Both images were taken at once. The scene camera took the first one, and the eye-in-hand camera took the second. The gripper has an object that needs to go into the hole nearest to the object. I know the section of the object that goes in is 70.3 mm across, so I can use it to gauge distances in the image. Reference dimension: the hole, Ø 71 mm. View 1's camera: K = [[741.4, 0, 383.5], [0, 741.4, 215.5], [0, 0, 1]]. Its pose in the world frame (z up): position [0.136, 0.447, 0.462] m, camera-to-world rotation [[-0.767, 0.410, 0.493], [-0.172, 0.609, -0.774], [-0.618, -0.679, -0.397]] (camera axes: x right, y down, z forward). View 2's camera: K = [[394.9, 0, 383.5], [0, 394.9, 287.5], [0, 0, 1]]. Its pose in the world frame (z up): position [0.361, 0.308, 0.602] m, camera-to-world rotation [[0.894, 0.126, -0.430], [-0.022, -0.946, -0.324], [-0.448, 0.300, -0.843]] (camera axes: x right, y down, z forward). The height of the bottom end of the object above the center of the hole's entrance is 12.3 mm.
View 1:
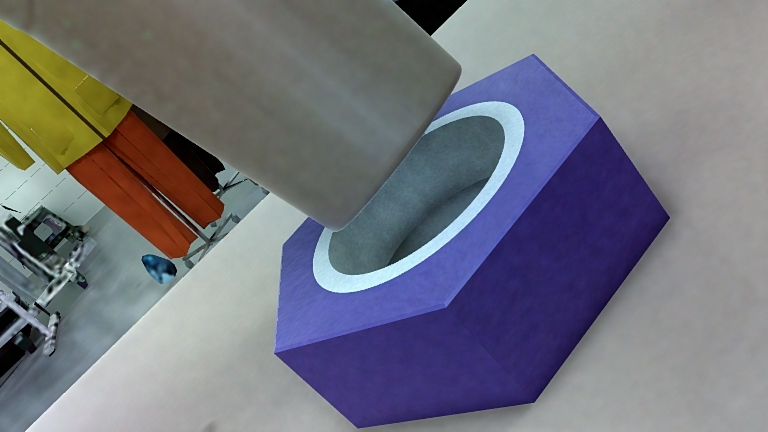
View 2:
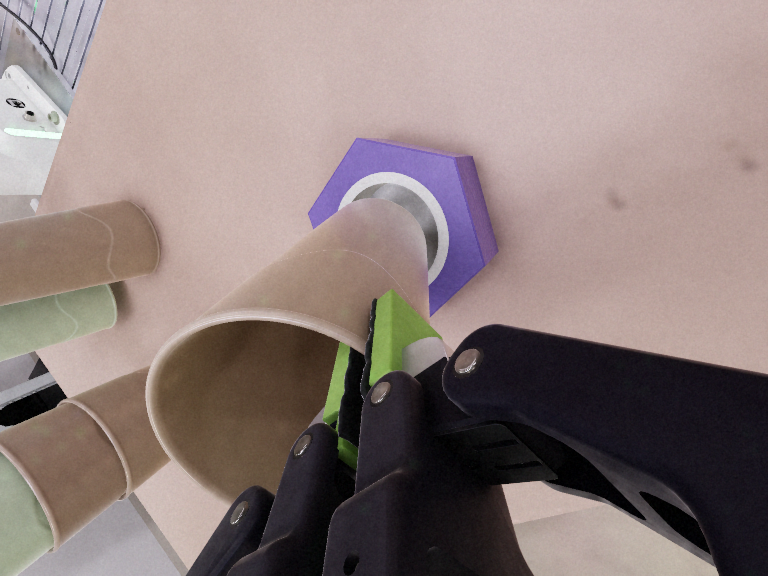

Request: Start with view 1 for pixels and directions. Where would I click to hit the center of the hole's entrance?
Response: [412, 191]

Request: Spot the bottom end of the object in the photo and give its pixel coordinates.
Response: [399, 151]

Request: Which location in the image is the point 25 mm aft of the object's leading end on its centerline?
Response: [336, 103]

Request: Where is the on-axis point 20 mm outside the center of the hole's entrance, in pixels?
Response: [373, 147]

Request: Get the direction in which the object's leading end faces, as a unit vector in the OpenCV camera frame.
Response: [0.79, 0.60, 0.12]

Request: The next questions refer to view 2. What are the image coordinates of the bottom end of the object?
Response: [375, 247]

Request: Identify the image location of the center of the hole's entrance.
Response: [388, 237]

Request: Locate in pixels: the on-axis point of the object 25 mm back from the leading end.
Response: [368, 262]

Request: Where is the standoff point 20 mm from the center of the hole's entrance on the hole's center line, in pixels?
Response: [374, 243]

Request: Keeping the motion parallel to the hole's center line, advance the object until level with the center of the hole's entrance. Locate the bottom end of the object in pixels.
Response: [384, 243]

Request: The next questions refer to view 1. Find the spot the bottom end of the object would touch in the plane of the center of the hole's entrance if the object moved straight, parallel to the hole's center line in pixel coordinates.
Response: [421, 178]

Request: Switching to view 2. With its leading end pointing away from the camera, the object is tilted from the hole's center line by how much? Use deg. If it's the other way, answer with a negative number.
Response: 13

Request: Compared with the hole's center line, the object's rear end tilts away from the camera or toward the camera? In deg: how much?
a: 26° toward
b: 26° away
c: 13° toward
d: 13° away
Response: c

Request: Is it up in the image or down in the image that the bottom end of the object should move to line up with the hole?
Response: up

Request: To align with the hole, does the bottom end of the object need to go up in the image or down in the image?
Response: up

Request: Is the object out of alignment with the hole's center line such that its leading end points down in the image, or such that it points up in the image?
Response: up

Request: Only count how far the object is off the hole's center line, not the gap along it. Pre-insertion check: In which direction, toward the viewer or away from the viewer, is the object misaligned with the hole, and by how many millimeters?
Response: Away from the viewer, 5.0 mm

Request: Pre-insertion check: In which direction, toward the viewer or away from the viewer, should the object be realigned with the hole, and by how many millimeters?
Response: Toward the viewer, 5.0 mm
